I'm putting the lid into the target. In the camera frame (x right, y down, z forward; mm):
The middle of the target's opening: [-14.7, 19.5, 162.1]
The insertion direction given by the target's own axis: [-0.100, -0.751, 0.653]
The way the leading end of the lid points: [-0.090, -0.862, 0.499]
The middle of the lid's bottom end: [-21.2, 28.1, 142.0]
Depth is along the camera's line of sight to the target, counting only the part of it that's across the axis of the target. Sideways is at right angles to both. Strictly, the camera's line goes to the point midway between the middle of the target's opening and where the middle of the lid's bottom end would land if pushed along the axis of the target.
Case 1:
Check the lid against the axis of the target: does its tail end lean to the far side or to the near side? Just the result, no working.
Far side
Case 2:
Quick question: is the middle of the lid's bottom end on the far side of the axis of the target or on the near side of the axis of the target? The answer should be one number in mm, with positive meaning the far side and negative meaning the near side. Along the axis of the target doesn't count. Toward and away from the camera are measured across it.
-8.9
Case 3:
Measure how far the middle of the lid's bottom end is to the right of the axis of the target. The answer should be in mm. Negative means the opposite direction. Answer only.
-9.2
